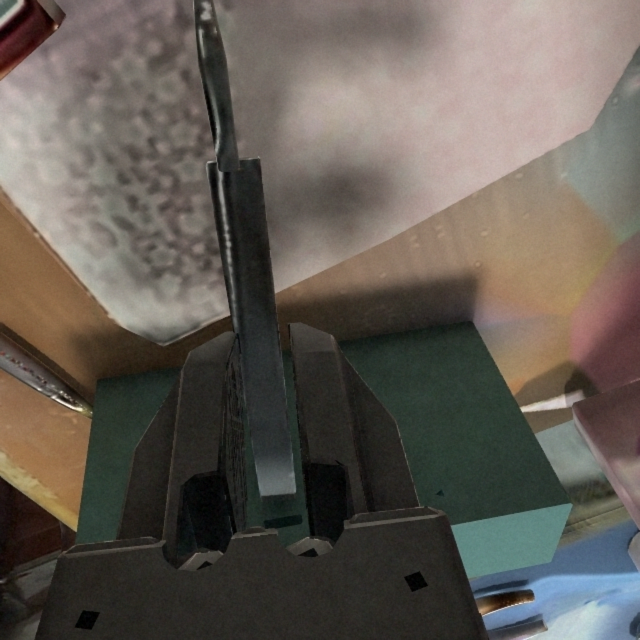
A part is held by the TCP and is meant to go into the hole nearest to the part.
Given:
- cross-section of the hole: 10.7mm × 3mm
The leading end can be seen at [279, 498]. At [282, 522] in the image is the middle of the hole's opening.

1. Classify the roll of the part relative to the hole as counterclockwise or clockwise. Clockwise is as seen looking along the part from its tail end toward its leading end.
clockwise
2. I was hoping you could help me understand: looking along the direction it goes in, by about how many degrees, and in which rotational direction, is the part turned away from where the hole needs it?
5° clockwise
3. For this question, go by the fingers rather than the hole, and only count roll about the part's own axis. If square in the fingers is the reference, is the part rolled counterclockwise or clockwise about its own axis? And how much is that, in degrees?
clockwise, 1°
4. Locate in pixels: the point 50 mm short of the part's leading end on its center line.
[259, 358]
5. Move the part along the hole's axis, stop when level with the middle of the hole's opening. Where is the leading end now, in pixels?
[279, 501]
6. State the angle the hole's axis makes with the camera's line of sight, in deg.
32°
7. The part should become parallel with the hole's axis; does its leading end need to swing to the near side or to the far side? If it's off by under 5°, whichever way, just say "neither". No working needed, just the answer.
neither
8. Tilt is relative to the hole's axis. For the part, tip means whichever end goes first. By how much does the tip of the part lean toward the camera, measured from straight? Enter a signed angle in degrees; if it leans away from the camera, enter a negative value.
4°
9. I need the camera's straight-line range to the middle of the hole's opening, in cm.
17.4 cm
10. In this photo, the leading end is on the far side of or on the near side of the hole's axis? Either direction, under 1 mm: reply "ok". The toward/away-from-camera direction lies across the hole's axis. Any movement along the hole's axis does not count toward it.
far side
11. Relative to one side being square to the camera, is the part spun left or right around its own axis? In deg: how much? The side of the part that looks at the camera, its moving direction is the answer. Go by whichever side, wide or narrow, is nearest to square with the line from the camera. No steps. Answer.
left, 5°
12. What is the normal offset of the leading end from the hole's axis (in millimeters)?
7 mm
